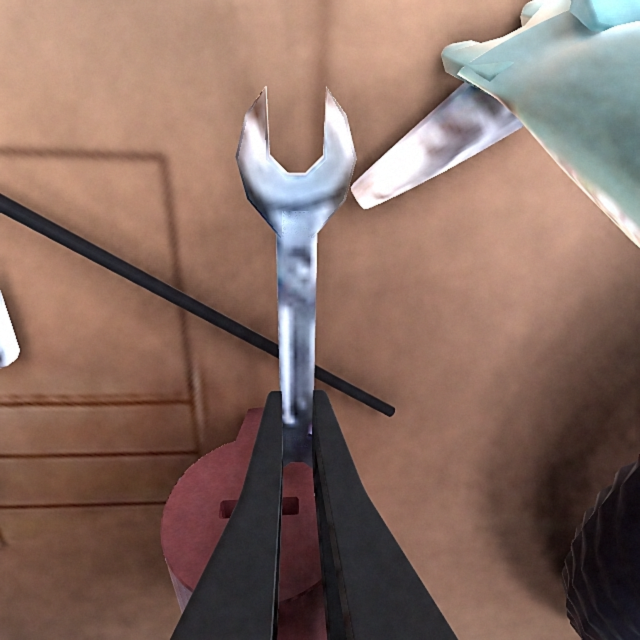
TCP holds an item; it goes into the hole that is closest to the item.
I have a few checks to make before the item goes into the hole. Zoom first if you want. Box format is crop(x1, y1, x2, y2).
crop(170, 260, 500, 590)
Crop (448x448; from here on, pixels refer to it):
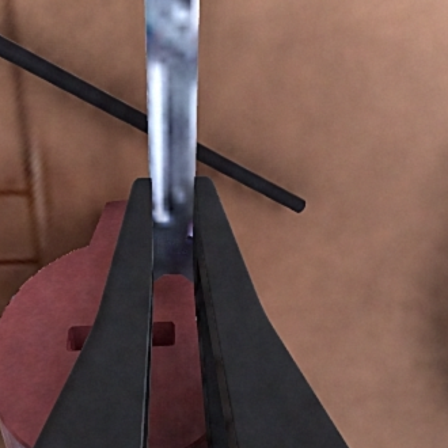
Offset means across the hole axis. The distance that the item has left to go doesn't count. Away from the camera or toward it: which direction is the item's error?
Away from the camera.
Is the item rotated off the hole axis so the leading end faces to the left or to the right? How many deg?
Left, 0.9 deg
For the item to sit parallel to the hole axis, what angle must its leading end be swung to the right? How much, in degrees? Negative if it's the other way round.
0.9
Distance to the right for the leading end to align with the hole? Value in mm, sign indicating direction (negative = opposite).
-11.9
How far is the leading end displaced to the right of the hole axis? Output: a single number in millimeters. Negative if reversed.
11.9
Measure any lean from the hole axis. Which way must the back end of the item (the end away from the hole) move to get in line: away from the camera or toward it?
Toward it
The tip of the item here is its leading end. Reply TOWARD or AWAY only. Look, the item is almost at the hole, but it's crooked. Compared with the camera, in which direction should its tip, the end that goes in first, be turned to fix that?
AWAY
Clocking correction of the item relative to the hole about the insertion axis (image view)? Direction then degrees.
CCW 2.4 deg
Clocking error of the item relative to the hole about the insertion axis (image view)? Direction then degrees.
CW 2.4 deg
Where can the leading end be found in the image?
(172, 314)
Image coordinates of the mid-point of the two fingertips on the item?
(172, 190)
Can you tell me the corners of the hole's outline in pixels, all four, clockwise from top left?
(68, 326), (174, 321), (175, 345), (65, 351)
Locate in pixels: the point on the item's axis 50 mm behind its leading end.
(172, 137)
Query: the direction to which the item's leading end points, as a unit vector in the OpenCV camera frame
[-0.02, 0.86, 0.52]
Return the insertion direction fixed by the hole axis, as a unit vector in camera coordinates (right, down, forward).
[-0.01, 0.83, 0.55]
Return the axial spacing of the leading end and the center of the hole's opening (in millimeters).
3.7 mm
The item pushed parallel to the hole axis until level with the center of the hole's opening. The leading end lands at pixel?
(173, 324)
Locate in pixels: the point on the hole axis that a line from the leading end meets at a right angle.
(120, 325)
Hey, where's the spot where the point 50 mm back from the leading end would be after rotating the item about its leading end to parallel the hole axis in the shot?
(169, 144)
